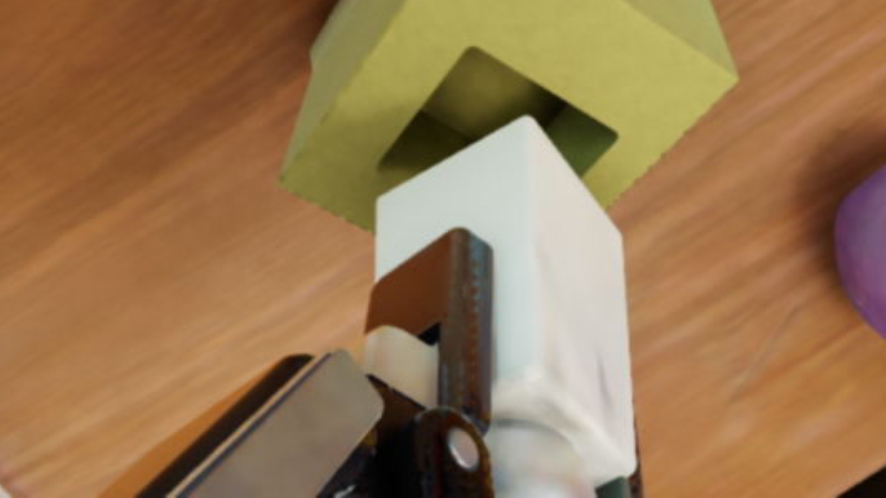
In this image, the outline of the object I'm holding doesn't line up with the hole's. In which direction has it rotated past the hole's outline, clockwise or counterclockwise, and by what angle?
Clockwise, 22°.
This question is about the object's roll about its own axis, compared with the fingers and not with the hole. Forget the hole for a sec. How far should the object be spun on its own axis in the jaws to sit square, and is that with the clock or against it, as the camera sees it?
9 degrees against the clock
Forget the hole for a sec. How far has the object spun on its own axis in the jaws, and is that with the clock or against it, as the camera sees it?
9 degrees with the clock
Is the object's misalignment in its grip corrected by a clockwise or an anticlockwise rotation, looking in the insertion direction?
Anticlockwise
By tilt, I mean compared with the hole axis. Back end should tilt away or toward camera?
away
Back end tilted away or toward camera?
toward
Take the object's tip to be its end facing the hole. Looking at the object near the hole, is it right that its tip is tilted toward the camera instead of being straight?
No
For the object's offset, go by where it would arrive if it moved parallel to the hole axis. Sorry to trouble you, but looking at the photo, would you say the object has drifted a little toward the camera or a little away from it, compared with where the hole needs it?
away
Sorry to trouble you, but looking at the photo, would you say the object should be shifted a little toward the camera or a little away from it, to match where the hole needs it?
toward
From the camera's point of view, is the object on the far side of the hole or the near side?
The far side
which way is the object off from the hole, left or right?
right
